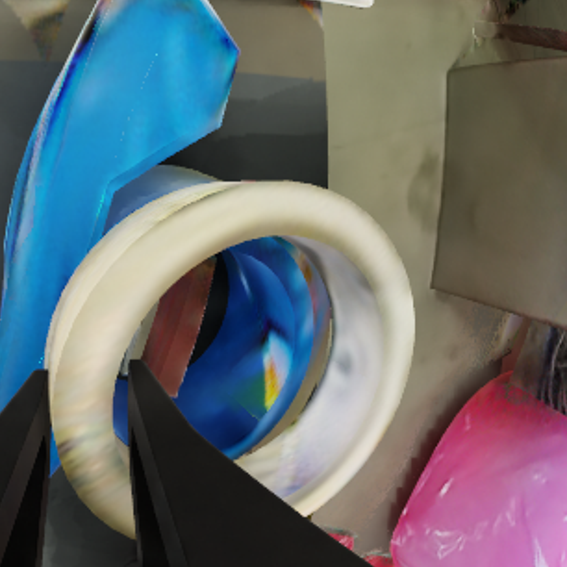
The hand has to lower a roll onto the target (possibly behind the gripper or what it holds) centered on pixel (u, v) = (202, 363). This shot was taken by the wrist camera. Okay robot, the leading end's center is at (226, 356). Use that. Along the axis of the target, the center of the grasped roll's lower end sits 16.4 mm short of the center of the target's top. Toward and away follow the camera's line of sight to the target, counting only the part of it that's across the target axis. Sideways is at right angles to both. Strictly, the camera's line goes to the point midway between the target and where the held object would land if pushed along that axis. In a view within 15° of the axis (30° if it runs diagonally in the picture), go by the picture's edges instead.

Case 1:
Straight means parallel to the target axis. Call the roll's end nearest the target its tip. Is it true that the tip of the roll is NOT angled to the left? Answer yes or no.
no
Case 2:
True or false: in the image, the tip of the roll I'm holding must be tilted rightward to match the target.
True
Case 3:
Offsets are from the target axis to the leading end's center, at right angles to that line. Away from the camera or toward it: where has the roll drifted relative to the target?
Toward it
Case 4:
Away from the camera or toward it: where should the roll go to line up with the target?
Away from it
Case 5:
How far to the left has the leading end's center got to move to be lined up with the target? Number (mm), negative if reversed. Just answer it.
6
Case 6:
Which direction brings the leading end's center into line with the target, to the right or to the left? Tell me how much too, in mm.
left, 6 mm
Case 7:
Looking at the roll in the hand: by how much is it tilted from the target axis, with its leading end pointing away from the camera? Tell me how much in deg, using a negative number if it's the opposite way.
1
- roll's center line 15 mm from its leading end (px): (253, 374)
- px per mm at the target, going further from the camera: 2.7
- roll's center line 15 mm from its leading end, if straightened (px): (250, 378)
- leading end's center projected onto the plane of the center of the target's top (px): (203, 335)
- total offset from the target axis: 9 mm
